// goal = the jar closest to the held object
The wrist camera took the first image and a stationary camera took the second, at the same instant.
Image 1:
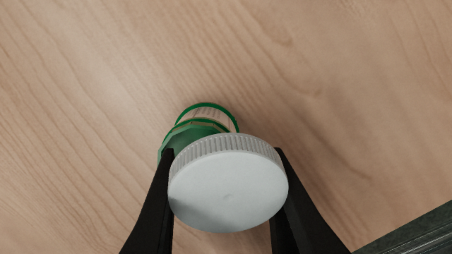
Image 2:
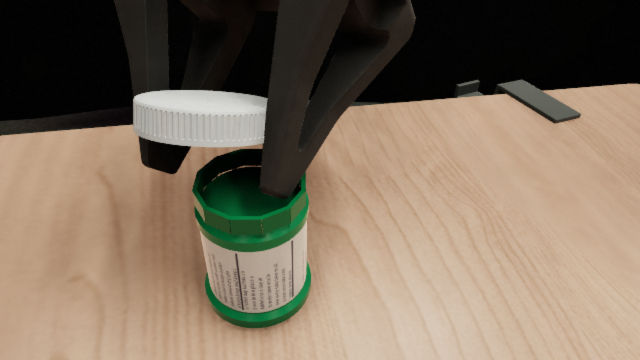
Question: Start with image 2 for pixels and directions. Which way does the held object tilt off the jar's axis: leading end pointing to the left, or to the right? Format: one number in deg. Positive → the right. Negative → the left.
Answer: -8
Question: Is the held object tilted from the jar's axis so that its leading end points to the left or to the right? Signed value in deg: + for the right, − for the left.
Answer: -8
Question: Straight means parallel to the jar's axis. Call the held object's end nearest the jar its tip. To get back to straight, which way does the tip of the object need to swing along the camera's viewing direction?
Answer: Away from the camera
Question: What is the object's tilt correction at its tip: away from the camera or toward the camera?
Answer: The tip needs 21° away from the camera.
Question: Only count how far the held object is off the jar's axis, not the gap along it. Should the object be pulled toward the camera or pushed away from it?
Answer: pulled
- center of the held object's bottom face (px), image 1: (226, 178)
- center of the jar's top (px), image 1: (198, 165)
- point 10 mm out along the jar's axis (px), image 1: (195, 174)
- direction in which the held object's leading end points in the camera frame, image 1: [-0.09, -0.58, 0.81]
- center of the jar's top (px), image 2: (250, 180)
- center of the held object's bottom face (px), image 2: (208, 130)
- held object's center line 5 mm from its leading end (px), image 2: (208, 113)
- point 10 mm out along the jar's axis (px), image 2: (248, 154)
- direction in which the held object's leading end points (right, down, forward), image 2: [-0.08, 0.95, 0.29]
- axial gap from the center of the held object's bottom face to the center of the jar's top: 16 mm
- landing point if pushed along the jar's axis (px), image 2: (214, 173)
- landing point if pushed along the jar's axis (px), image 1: (226, 162)
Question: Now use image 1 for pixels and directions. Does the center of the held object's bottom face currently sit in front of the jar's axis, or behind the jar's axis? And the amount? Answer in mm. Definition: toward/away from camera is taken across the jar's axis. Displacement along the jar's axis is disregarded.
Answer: in front, 3 mm
